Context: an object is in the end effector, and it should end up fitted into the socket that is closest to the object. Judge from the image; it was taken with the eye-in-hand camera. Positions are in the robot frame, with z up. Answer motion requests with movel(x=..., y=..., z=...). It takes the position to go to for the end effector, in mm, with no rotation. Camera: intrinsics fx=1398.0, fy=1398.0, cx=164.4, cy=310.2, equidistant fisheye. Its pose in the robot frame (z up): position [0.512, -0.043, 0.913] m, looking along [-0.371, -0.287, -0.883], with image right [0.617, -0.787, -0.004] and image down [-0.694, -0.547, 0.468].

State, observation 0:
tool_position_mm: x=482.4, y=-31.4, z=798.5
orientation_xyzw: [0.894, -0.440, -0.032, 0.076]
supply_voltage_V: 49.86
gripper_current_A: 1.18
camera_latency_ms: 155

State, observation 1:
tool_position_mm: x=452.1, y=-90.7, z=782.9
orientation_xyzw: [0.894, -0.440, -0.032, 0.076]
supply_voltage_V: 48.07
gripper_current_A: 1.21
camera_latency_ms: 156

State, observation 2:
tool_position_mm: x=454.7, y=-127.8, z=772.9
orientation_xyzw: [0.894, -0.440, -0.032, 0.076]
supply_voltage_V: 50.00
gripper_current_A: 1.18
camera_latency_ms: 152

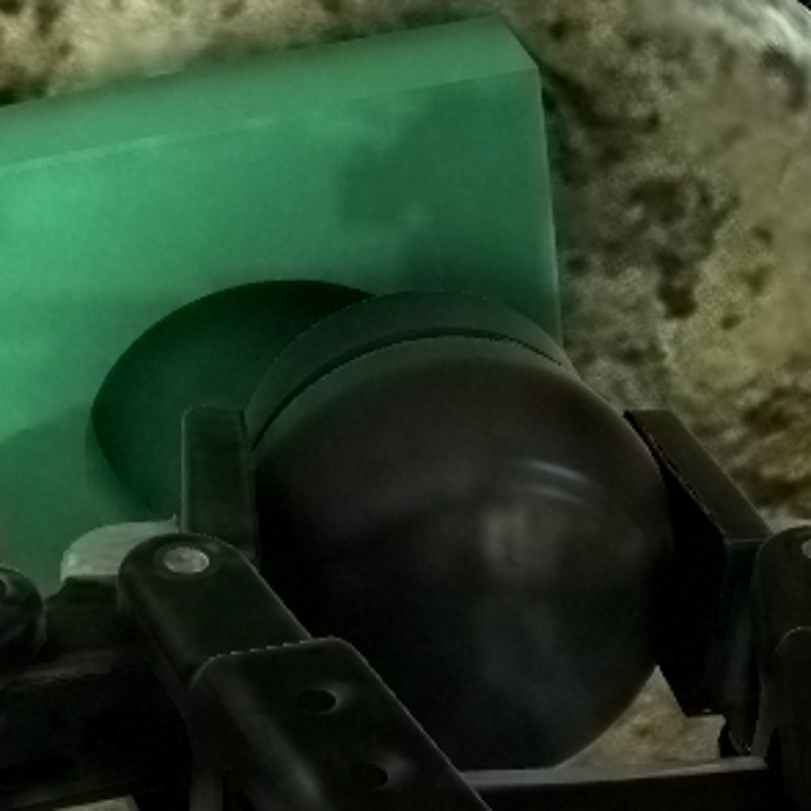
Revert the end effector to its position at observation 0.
movel(x=482.4, y=-31.4, z=798.5)
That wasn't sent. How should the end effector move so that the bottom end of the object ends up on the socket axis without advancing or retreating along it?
movel(x=441.7, y=-116.8, z=772.9)
